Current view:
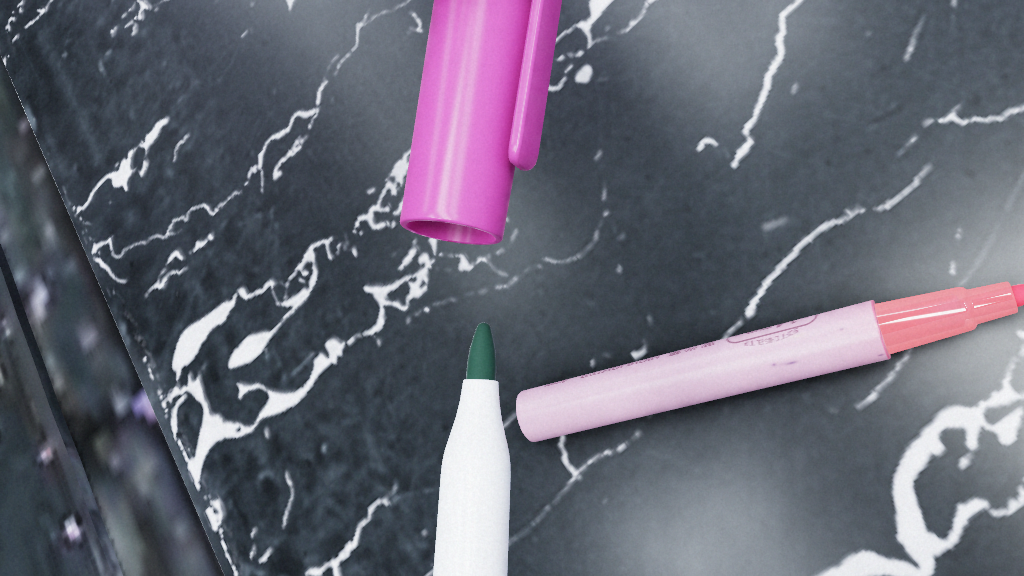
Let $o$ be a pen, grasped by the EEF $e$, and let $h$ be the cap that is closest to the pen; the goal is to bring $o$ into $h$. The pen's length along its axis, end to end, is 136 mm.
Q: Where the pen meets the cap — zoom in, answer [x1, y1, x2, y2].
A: [240, 110, 660, 530]
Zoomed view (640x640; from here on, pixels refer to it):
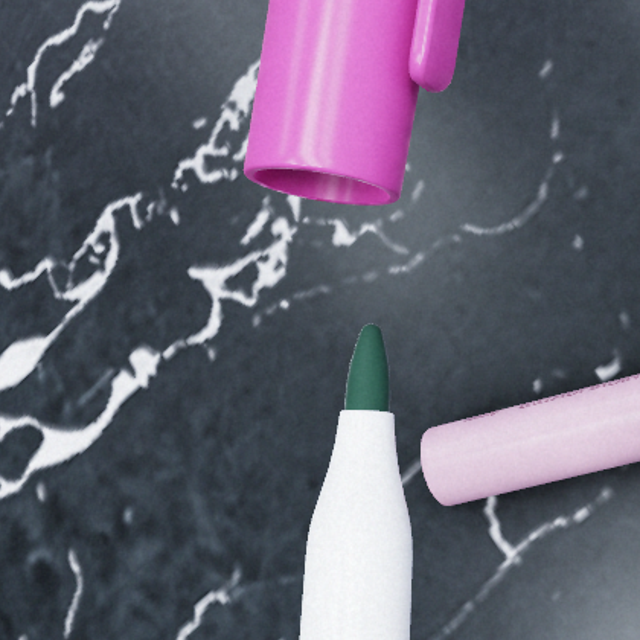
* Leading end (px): (371, 323)
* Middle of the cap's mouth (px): (321, 186)
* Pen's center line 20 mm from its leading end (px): (357, 587)
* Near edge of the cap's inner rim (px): (322, 172)
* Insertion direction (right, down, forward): [0.15, -0.98, 0.14]
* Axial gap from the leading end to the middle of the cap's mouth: 7 mm
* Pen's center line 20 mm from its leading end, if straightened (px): (332, 584)
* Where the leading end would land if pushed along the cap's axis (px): (385, 233)
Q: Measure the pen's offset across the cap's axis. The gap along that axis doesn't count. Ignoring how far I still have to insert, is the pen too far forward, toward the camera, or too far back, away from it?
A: It's too far back.
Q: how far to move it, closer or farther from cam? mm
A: closer, 15 mm
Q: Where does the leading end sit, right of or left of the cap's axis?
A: Right
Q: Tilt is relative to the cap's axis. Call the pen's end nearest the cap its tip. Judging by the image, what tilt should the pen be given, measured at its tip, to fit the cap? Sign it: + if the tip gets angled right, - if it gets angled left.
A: 5°
